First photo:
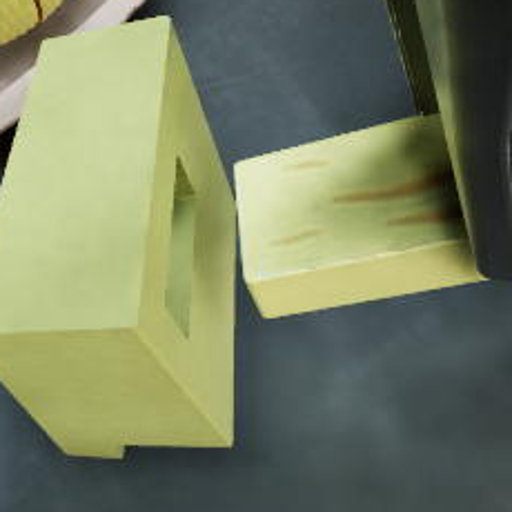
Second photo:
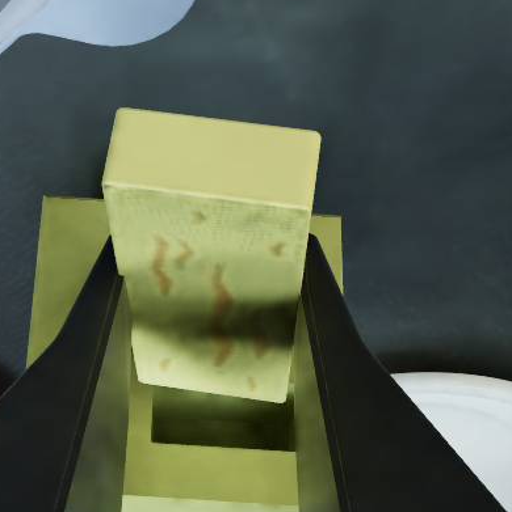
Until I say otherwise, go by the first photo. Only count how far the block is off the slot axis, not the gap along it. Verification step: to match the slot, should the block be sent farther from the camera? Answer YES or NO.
NO
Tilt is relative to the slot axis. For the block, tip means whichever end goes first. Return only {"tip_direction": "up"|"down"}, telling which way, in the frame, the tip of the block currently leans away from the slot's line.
{"tip_direction": "down"}
